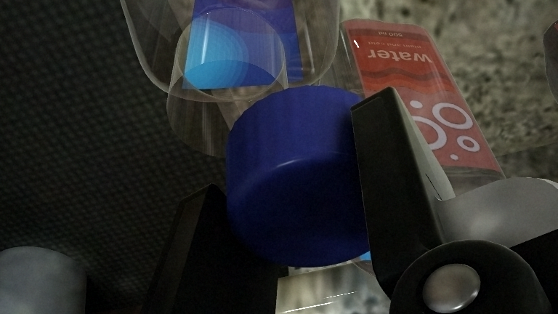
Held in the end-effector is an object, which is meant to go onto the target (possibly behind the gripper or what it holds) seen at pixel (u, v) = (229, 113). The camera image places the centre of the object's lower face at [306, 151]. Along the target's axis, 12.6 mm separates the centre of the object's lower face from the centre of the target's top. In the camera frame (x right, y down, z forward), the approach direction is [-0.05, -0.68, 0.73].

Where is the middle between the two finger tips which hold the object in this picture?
[311, 186]

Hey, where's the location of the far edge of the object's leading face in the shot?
[305, 205]

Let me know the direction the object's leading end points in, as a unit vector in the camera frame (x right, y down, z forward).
[-0.06, -0.69, 0.72]

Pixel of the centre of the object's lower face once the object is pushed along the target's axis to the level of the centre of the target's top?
[301, 110]

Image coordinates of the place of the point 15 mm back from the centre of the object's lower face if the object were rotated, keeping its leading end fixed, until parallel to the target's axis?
[314, 211]

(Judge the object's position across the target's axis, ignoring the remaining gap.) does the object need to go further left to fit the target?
yes

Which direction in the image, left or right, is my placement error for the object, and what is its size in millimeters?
Right, 15.0 mm

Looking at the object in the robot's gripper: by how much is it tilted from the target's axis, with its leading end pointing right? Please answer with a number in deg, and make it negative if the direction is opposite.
-0.8
